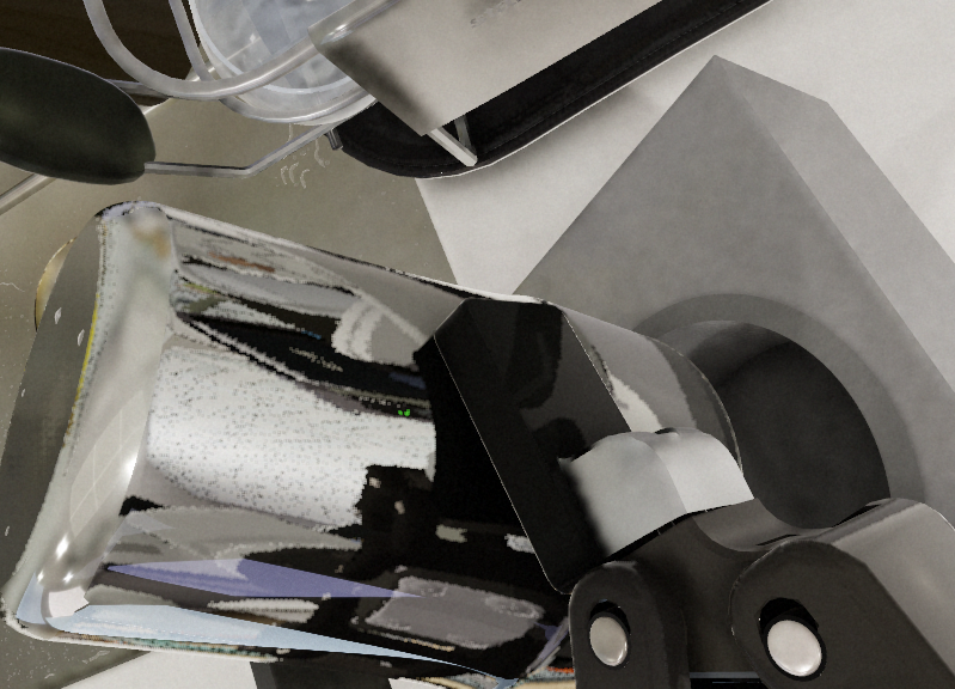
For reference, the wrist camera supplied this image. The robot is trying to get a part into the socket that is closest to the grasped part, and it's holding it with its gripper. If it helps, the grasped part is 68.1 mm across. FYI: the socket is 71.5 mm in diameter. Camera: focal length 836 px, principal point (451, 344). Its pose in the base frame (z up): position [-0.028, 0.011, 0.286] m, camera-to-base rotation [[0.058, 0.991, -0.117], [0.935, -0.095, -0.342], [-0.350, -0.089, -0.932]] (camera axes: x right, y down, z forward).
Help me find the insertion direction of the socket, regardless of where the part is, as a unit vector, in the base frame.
[0.07, 0.58, -0.81]
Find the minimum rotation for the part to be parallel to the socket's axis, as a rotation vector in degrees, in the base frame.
[1, 8, 5]
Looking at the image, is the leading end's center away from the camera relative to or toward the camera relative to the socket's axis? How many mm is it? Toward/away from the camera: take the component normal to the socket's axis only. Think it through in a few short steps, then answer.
Leading end at (592, 507), socket at (707, 506)
Gap along the axis ≈ 18.8 mm
Pushed straight in, it lands at (660, 505)
Its miss has a component of 46.7 px away from the camera
Scale that way ≈ 3.97 px/mm
Offset = 46.7 / 3.97 = 11.8 mm
Answer: away, 11.8 mm
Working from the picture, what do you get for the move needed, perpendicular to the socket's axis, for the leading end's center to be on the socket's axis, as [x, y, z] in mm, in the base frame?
[0.0, 9.6, 6.8]
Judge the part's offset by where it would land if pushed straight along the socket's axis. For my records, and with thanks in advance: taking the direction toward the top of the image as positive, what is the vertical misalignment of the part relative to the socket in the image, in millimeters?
+0.7 mm
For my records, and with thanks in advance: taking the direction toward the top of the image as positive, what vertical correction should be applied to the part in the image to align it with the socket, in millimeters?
-0.7 mm
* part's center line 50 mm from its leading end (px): (364, 462)
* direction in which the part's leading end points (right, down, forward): [0.81, 0.25, 0.54]
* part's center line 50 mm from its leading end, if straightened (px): (357, 514)
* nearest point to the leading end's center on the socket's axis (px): (637, 509)
